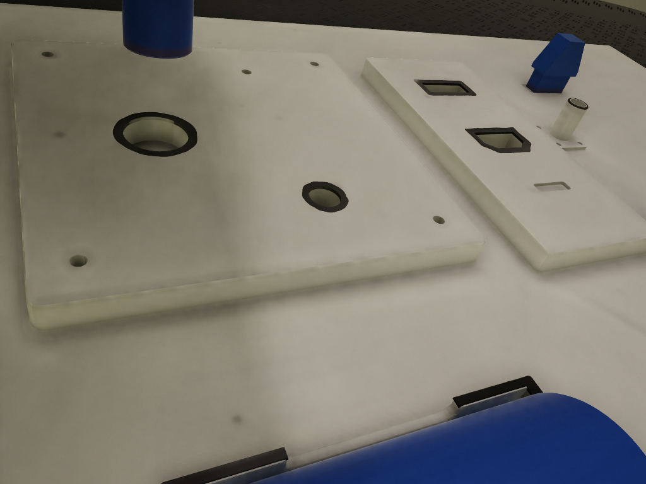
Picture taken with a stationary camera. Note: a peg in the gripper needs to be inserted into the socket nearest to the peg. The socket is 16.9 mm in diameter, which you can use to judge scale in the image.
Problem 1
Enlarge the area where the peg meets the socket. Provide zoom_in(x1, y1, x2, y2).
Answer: zoom_in(20, 0, 280, 260)
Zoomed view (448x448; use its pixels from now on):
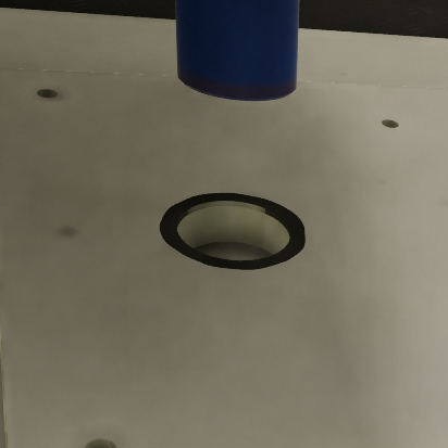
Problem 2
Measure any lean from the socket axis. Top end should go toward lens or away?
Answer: toward
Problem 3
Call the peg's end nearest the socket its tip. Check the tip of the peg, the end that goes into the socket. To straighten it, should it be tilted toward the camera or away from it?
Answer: Away from it
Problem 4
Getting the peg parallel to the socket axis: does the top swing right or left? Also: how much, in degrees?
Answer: right, 2 degrees
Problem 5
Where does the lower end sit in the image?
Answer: [238, 83]
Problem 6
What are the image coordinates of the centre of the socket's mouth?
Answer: [234, 229]
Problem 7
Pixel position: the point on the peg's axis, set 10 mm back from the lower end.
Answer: [238, 8]
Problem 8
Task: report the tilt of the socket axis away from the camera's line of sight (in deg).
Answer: 58 degrees
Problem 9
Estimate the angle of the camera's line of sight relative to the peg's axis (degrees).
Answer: 73 degrees
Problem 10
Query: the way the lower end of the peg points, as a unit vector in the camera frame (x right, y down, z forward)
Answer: [-0.17, 0.81, 0.56]
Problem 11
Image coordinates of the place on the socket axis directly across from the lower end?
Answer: [239, 83]
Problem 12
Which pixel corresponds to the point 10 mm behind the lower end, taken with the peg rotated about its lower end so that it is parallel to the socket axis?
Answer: [240, 12]
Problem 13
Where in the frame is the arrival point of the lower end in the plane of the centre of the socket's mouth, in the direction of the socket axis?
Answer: [233, 229]
